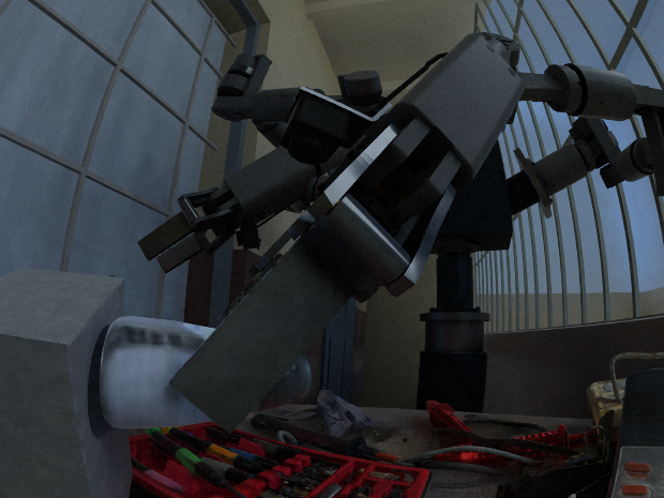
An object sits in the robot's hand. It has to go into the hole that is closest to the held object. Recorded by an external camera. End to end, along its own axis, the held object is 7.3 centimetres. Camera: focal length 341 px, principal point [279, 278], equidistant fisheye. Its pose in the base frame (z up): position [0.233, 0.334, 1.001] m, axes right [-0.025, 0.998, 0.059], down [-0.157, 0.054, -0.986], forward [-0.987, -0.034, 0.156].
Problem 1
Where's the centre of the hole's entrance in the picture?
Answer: [104, 381]
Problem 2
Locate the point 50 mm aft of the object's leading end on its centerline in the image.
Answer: [248, 379]
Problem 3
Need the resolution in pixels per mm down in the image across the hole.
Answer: 2.7
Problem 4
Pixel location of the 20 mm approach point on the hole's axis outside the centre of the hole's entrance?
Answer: [157, 387]
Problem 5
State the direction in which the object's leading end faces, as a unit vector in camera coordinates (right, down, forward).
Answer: [-0.96, -0.08, -0.25]
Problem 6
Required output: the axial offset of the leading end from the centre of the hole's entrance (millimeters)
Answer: 2.9 mm
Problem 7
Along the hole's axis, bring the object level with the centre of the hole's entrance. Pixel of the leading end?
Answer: [105, 369]
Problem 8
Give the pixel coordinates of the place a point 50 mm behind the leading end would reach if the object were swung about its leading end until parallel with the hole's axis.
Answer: [248, 380]
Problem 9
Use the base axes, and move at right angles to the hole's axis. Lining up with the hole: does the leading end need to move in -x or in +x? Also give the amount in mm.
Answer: +x, 0.2 mm
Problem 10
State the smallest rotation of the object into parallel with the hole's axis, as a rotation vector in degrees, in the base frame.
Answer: [-1, 0, 0]
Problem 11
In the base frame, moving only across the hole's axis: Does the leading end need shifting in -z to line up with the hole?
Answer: Yes
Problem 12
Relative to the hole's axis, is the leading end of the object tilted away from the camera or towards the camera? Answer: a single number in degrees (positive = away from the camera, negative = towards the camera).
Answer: 0
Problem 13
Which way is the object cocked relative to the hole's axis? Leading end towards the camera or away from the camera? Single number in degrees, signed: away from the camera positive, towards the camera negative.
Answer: 0
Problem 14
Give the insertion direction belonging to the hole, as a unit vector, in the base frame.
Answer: [0.28, -0.96, 0.00]
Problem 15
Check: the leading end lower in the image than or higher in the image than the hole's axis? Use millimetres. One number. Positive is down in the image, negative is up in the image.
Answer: -4.4
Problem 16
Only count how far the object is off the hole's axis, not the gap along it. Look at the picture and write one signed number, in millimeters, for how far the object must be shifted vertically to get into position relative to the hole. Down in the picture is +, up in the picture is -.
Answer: +4.4 mm
